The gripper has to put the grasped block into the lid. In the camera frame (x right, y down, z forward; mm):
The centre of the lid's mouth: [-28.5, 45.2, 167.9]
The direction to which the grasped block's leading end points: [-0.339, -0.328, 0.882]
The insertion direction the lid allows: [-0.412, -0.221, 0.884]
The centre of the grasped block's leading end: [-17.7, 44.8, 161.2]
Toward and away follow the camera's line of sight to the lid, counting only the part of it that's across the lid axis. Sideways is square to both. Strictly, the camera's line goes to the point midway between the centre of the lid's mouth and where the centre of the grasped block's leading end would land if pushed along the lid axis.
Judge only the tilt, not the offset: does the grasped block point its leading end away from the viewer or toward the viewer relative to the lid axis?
toward
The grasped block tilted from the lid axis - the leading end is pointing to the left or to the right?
right
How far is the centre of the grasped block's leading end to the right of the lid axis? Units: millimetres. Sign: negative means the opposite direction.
7.3
